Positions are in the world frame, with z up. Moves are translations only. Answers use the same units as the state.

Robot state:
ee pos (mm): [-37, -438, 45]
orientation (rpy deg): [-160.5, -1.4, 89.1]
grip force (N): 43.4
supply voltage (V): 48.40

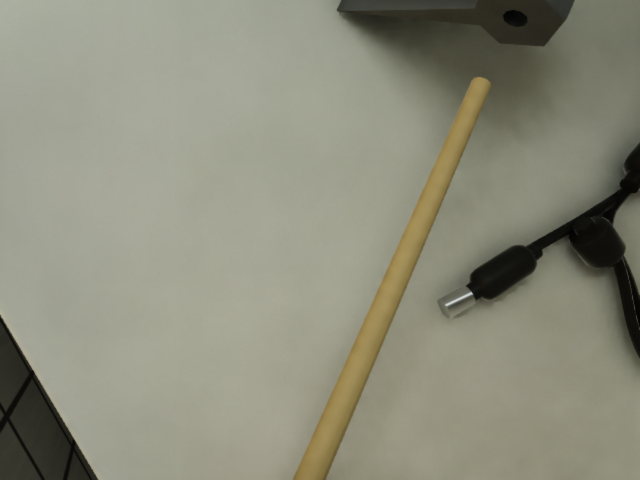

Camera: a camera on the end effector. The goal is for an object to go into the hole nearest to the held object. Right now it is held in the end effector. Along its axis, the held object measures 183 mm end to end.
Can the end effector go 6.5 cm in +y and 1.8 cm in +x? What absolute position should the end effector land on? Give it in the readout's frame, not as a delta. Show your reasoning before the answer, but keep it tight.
Now at [-37, -438, 45]
Move by [18, 65, 0]
x: -37 + 18 = -19
y: -438 + 65 = -373
z: 45 + 0 = 45
So: [-19, -373, 45]
